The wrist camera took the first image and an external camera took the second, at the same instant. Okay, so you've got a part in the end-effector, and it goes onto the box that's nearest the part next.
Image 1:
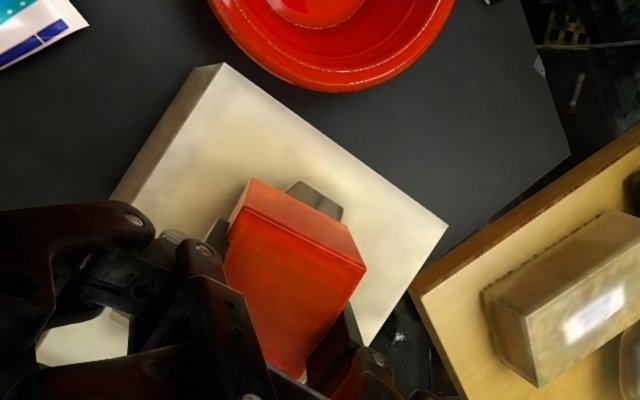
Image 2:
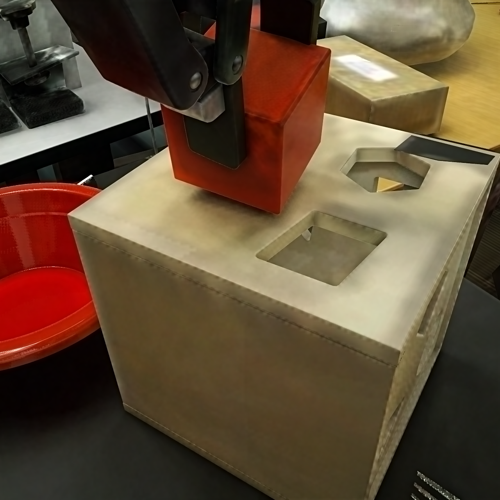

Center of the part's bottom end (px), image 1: (274, 249)
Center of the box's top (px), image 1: (267, 284)
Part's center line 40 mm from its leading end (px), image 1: (272, 290)
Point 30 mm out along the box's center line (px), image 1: (285, 316)
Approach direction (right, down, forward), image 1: [-0.34, -0.25, 0.91]
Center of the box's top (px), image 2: (298, 181)
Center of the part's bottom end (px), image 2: (249, 160)
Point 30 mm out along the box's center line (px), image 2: (301, 117)
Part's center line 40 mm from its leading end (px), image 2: (246, 81)
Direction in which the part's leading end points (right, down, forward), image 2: [0.02, 0.58, 0.81]
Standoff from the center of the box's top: 11.2 mm
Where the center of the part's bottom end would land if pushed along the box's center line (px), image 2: (249, 183)
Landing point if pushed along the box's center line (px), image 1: (268, 240)
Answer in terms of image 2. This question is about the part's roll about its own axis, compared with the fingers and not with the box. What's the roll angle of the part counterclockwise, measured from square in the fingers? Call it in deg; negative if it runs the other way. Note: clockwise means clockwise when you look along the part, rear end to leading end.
7
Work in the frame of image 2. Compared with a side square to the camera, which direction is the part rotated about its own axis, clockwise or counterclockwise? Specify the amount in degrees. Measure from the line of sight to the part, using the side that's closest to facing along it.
Clockwise, 27°
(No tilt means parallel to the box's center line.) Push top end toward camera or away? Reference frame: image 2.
away
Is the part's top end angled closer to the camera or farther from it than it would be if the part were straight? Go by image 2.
It's angled closer to the camera.
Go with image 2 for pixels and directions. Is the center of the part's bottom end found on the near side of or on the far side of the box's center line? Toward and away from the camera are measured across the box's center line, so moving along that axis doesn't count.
Near side
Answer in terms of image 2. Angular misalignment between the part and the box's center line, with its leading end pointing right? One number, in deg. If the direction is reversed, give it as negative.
-1
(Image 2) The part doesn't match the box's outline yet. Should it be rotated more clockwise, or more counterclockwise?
It should be rotated more clockwise.
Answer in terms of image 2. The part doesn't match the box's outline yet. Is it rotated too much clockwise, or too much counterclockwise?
It's rotated too much counterclockwise.
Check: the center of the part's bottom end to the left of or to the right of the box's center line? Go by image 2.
Left
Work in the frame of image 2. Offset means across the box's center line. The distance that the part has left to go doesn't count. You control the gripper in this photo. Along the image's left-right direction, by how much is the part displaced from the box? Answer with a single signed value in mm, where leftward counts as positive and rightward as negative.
+21.3 mm
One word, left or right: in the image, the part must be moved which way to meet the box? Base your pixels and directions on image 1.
left
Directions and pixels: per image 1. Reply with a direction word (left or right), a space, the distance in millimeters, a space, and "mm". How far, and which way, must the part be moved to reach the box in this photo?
left 0.8 mm
